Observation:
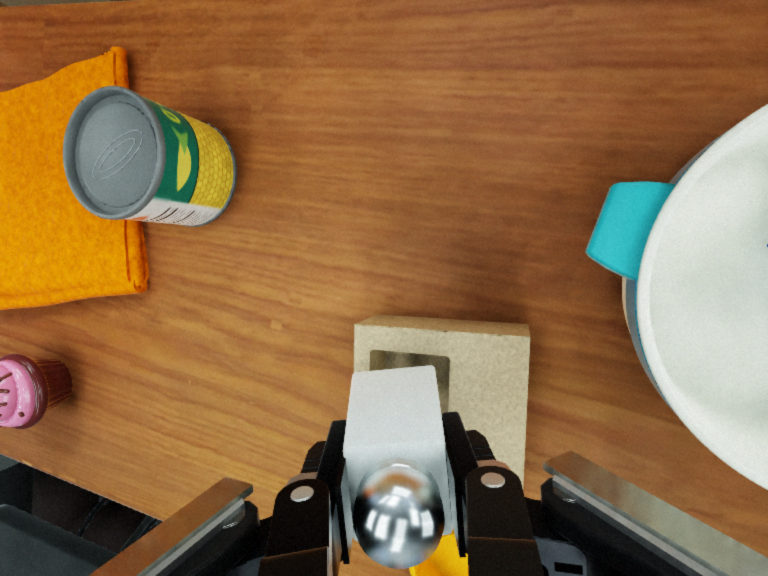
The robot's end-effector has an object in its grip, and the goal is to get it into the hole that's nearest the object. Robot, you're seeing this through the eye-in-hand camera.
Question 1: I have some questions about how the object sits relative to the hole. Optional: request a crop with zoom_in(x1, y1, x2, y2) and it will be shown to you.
zoom_in(200, 276, 500, 576)
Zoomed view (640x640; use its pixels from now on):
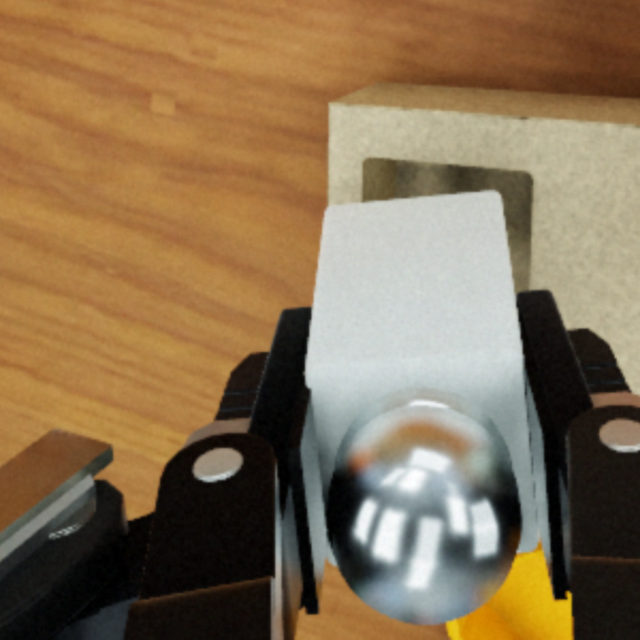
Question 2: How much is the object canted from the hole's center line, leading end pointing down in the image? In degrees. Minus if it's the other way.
-2
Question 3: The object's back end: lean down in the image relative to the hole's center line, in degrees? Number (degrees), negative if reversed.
+2
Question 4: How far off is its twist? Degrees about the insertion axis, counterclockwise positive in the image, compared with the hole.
+7
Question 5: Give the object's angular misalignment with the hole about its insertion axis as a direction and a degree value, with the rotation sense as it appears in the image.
anticlockwise 7 deg
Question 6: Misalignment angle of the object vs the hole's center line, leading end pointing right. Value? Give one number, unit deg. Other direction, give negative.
-16
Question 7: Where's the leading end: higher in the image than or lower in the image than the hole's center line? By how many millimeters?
2.6 mm lower
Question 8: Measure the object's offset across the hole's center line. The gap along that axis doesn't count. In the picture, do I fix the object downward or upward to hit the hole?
Fix it upward in the picture.
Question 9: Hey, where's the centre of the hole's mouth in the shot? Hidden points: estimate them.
(443,249)
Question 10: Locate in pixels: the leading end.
(420,280)
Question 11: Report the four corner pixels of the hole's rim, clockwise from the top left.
(362,156), (533,171), (527,347), (359,322)
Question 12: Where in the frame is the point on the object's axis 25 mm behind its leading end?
(421,337)
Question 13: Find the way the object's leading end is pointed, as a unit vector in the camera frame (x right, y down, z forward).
[0.03, -0.11, 0.99]
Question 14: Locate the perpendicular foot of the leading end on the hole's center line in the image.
(427,269)
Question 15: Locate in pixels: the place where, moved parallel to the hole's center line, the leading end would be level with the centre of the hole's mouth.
(436,260)
